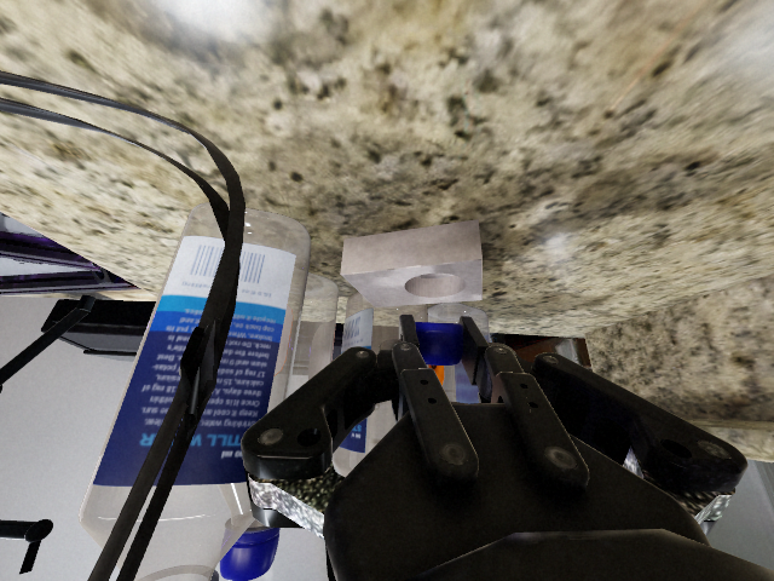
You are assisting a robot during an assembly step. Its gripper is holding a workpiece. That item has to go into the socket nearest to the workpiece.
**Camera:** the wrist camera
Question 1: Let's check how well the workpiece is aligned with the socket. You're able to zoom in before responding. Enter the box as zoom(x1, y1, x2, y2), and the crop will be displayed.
zoom(370, 260, 510, 400)
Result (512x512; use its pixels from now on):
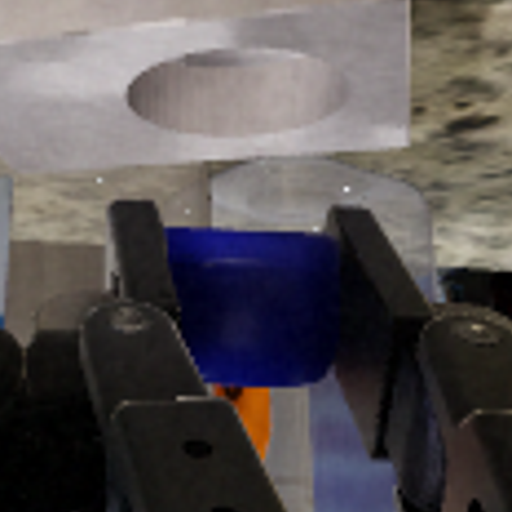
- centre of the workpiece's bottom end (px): (240, 229)
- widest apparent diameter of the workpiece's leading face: 195 px
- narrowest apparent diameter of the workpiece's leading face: 2 px
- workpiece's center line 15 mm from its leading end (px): (238, 326)
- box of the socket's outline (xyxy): [125, 47, 350, 137]
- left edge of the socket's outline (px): (125, 100)
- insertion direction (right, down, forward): [0.04, -0.92, 0.38]
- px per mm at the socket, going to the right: 6.2
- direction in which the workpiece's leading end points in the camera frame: [0.04, -0.99, 0.10]
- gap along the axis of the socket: 22 mm
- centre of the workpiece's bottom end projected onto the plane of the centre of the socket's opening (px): (237, 101)
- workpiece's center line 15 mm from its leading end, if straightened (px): (243, 325)
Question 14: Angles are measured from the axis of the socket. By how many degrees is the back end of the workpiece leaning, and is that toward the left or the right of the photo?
3°, toward the left.
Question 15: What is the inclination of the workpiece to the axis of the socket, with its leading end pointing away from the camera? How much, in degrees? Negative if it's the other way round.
-16
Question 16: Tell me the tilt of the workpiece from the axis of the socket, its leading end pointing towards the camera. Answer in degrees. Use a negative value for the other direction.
16
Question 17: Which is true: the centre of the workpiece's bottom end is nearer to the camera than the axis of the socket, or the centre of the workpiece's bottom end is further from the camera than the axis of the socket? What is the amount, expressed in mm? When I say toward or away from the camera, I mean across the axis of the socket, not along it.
2 mm further
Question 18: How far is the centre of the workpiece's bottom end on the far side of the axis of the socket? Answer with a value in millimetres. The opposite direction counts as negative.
2
